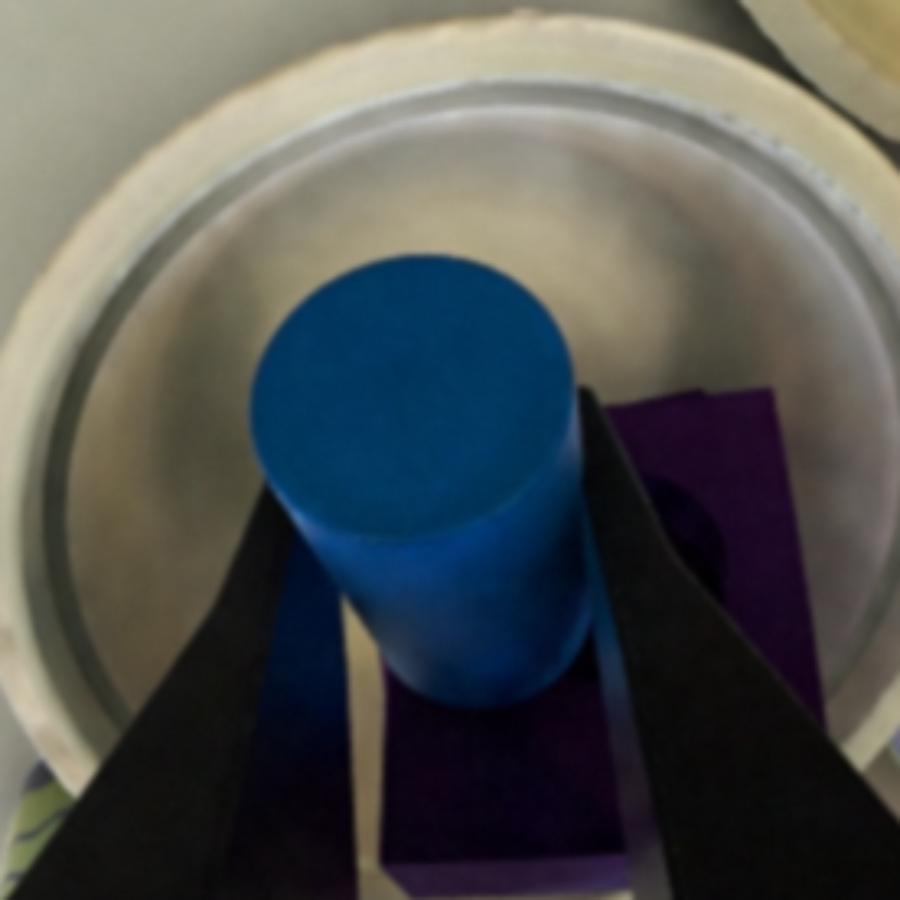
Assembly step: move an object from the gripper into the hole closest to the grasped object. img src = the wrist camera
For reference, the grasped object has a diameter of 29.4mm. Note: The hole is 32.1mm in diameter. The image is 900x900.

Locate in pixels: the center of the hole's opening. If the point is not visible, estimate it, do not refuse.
(610, 570)
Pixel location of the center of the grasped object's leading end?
(481, 601)
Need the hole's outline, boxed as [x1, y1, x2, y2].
[492, 469, 728, 680]
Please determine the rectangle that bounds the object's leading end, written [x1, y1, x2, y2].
[371, 499, 592, 709]
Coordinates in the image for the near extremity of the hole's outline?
(638, 677)
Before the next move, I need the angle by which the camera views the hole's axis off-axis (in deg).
27°
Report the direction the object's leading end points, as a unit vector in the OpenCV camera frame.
[0.21, 0.49, 0.84]
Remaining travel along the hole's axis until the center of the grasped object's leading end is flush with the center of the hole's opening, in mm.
3.4 mm
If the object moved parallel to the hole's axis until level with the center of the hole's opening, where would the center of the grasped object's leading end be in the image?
(485, 612)
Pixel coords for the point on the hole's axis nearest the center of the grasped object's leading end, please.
(608, 559)
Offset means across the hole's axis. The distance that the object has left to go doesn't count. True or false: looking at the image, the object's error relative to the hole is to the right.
False
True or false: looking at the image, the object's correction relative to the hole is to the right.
True
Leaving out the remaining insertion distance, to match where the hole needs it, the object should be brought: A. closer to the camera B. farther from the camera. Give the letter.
B
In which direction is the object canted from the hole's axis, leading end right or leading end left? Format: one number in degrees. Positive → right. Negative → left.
-1
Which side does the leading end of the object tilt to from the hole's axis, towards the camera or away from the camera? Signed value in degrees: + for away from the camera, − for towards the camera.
+7
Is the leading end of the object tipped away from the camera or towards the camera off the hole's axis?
Away
